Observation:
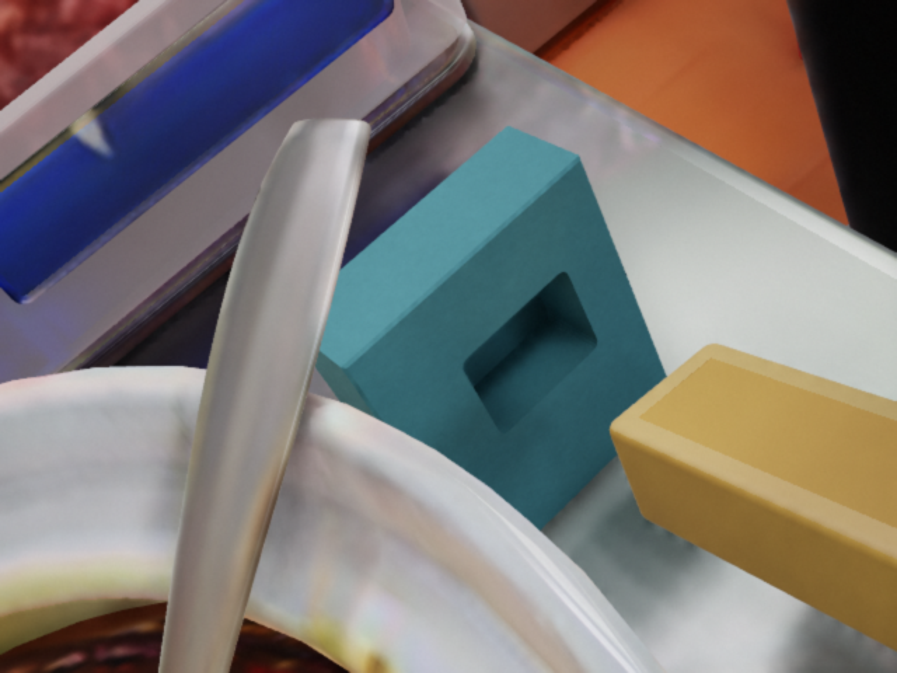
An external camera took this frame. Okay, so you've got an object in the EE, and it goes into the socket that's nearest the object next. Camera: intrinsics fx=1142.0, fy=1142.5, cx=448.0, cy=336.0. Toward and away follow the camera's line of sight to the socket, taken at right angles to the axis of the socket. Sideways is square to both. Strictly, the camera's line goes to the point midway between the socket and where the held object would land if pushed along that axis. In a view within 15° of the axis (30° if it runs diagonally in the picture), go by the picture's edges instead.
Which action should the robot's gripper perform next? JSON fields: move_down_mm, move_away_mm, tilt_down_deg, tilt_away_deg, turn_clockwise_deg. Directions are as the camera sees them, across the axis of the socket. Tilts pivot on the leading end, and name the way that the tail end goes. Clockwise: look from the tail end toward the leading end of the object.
{"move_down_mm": 2.0, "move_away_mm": -1.7, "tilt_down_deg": 7, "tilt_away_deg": 8, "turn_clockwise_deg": -9}
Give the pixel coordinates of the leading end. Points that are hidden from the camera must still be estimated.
(672,428)
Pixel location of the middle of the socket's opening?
(533,354)
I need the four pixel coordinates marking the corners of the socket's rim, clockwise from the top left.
(460,364), (565,267), (599,344), (502,437)
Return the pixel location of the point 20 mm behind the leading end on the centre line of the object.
(764,466)
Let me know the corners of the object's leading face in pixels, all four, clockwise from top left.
(601,425), (707,337), (737,430), (638,518)
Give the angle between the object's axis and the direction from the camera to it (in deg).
48.5
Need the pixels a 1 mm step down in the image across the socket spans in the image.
5.3
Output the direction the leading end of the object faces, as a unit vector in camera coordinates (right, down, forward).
[-0.55, -0.23, 0.80]
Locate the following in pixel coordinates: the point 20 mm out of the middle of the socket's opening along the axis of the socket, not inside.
(605,399)
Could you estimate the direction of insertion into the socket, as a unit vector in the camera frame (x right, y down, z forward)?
[-0.58, -0.39, 0.71]
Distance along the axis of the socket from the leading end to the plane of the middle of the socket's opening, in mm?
34 mm
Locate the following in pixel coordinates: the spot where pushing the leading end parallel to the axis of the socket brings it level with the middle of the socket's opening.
(543,348)
